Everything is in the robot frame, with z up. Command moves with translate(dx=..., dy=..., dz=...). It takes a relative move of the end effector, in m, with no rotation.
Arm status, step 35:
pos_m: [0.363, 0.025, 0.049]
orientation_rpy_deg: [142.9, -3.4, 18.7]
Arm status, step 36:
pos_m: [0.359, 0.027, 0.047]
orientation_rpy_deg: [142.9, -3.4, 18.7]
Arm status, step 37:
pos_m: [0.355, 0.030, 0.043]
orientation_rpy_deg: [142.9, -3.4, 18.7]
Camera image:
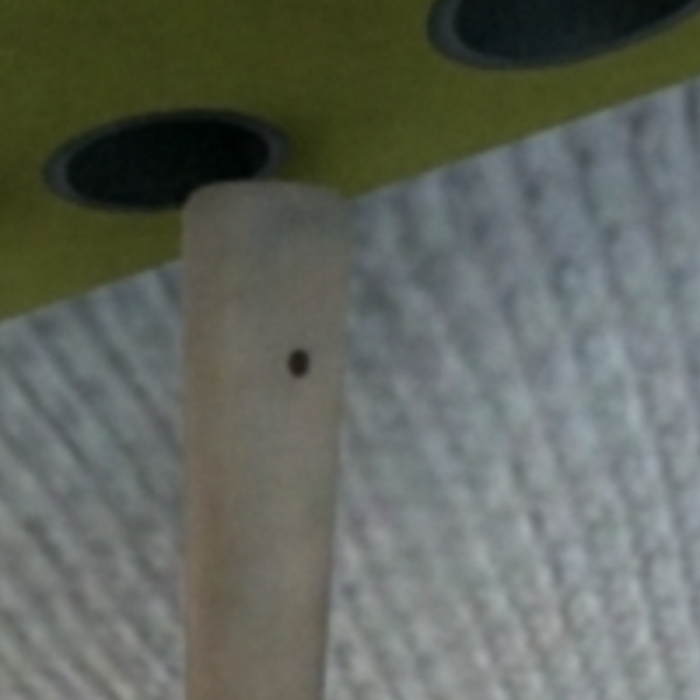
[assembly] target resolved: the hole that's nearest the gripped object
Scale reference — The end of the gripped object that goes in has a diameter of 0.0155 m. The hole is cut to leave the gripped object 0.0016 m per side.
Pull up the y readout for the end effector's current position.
0.030
